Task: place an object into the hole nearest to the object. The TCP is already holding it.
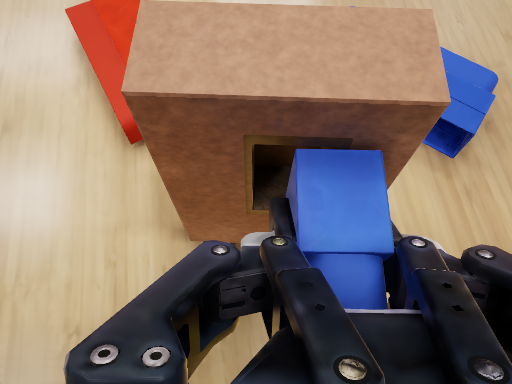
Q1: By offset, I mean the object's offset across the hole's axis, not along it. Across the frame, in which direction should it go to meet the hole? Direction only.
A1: left

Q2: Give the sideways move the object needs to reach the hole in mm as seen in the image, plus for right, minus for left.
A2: -15 mm
